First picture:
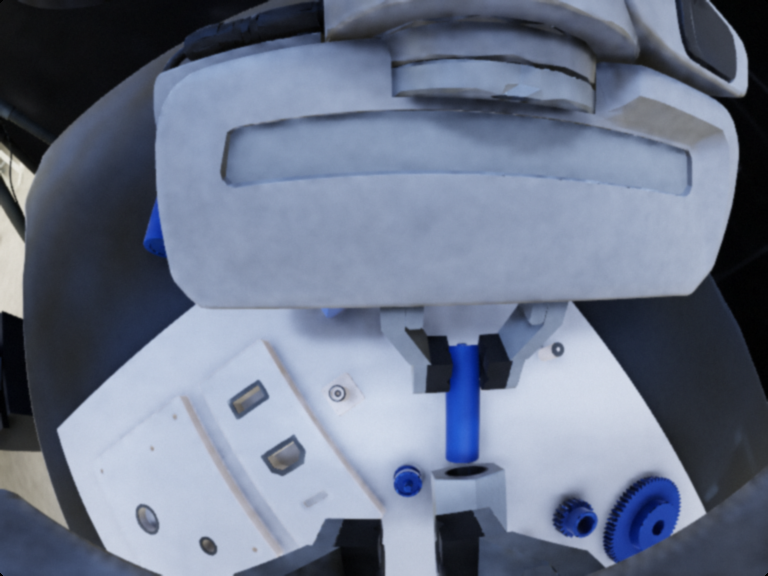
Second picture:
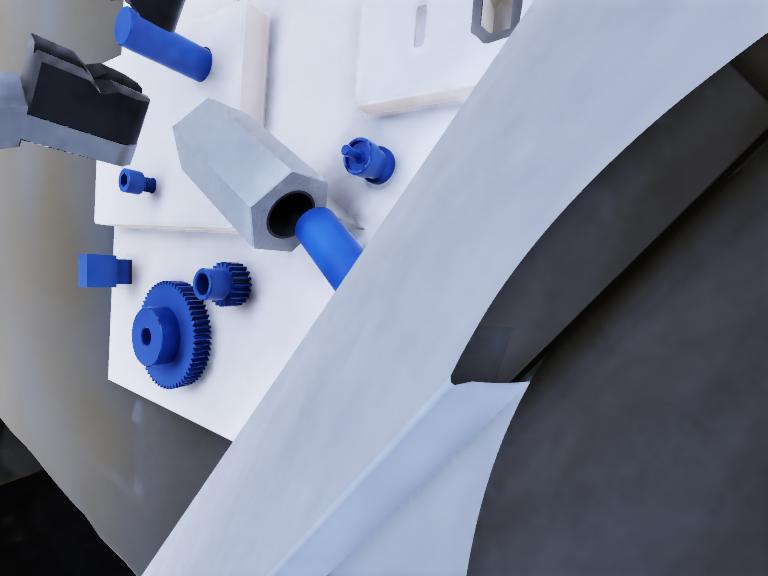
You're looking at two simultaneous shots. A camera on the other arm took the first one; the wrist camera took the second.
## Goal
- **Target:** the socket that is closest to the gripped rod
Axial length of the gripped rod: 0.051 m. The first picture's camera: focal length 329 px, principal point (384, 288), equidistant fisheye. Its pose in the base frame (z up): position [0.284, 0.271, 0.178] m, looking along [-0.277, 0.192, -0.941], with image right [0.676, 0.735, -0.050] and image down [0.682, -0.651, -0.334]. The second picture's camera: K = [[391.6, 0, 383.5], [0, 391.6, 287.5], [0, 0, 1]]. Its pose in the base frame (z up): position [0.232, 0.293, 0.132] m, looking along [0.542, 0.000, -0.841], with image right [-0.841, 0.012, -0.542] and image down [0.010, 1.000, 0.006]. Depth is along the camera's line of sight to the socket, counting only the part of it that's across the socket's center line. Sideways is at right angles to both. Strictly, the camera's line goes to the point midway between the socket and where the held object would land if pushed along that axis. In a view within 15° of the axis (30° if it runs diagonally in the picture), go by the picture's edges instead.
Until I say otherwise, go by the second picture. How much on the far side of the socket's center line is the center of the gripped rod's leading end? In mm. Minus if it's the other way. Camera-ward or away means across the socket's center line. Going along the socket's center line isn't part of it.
+6.4

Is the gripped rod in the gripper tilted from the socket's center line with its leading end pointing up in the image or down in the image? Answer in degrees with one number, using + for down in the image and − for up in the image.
-7

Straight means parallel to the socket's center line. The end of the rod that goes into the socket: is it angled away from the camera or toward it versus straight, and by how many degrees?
Away from the camera, 7°

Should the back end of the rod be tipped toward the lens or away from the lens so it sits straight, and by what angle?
Away from the lens, 7°
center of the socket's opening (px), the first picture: (466, 471)
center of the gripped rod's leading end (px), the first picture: (462, 458)
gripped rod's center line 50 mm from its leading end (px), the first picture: (461, 344)
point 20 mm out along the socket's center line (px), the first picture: (463, 424)
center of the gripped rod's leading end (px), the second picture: (314, 224)
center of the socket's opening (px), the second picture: (291, 215)
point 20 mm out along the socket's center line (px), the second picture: (329, 251)
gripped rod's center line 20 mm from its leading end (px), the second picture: (343, 262)
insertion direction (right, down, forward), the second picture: [-0.66, -0.62, 0.42]
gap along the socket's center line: 4.1 mm
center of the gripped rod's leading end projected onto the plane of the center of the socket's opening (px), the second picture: (307, 217)
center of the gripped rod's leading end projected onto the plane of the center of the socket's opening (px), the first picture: (462, 467)

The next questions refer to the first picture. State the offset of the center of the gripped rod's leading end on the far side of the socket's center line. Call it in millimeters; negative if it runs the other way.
+6.9
